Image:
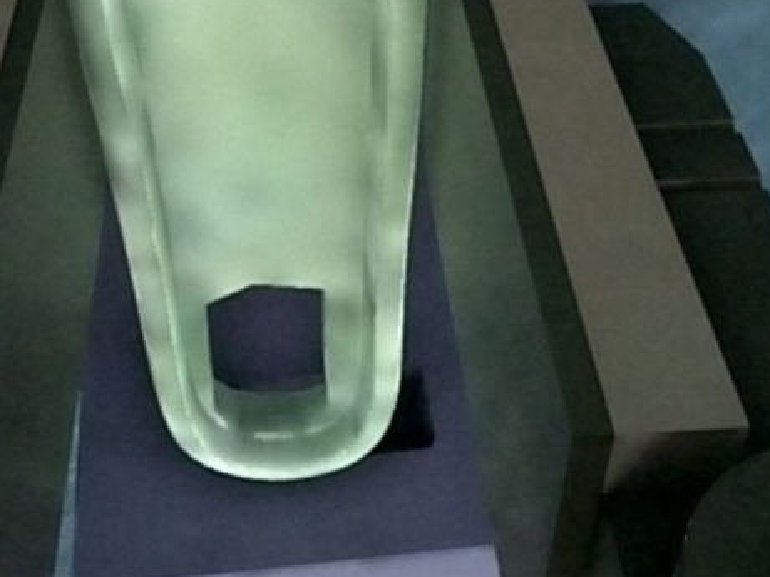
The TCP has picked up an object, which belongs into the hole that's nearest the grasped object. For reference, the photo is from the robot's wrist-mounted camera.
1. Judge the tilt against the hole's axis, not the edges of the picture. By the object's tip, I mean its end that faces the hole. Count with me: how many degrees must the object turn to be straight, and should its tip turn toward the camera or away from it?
3 degrees, away from the camera.
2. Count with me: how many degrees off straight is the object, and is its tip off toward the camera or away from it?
3 degrees, toward the camera.
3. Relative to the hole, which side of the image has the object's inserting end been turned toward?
Left
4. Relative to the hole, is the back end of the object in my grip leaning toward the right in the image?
Yes
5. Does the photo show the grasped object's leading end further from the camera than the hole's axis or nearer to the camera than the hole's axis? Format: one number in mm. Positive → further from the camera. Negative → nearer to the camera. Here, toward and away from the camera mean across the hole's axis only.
-2.4
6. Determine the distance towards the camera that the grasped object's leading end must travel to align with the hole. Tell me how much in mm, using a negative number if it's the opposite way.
-2.4
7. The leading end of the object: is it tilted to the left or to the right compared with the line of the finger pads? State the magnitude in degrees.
Right, 1 degree
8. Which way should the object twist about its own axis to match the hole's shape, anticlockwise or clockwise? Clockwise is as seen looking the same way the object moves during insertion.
Anticlockwise
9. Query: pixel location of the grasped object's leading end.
(282, 443)
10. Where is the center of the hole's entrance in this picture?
(321, 416)
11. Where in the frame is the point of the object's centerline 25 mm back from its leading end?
(269, 301)
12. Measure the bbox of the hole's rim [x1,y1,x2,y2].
[213, 362, 436, 472]
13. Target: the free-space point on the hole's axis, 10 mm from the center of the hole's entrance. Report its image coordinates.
(310, 372)
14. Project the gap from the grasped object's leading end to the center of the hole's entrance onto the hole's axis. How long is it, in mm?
2.1 mm
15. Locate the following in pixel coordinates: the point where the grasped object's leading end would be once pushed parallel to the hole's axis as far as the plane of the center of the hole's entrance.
(285, 451)
